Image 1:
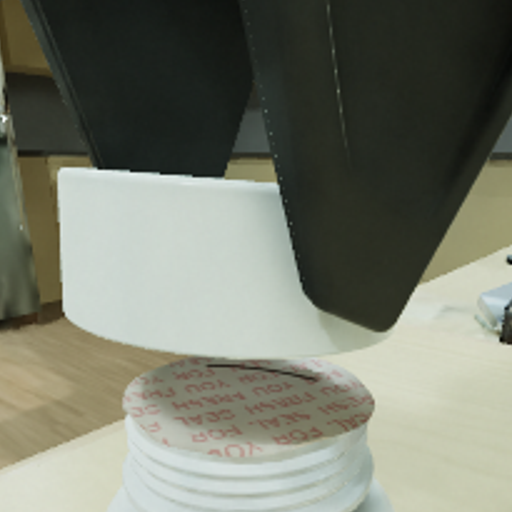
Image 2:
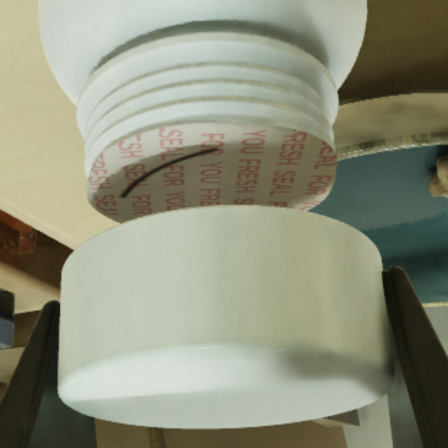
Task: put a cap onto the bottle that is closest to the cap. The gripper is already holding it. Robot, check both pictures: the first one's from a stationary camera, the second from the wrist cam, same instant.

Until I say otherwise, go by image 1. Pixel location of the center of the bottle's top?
[246, 391]
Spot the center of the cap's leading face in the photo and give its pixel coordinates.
[235, 309]
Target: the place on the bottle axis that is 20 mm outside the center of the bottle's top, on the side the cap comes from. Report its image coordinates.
[244, 257]
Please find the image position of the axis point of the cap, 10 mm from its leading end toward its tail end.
[238, 236]
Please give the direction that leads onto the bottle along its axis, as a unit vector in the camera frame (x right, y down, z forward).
[-0.01, 0.94, 0.35]
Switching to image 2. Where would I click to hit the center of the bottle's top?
[213, 190]
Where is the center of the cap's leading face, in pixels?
[220, 279]
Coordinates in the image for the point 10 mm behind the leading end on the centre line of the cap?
[223, 346]
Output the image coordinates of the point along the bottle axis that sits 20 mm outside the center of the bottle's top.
[220, 324]
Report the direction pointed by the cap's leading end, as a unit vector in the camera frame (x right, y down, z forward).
[-0.03, -0.92, 0.40]
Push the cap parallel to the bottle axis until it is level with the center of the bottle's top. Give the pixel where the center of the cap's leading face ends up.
[215, 195]
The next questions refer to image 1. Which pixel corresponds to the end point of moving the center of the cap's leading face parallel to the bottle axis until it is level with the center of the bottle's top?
[237, 394]
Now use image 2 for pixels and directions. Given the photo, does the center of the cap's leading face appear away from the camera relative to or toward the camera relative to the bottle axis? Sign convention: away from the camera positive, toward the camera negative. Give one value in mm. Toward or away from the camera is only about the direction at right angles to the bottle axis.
2
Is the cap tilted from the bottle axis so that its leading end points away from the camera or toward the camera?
away
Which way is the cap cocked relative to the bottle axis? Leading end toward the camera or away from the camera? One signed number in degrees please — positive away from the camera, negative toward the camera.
4.7
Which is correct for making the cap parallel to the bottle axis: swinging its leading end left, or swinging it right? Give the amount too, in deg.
left, 0.2°
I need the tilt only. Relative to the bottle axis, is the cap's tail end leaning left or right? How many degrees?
left, 0.2°
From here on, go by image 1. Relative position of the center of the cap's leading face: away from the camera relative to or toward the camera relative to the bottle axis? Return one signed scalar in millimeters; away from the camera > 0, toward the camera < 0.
-1
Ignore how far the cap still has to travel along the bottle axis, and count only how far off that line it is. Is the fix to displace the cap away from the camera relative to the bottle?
Yes
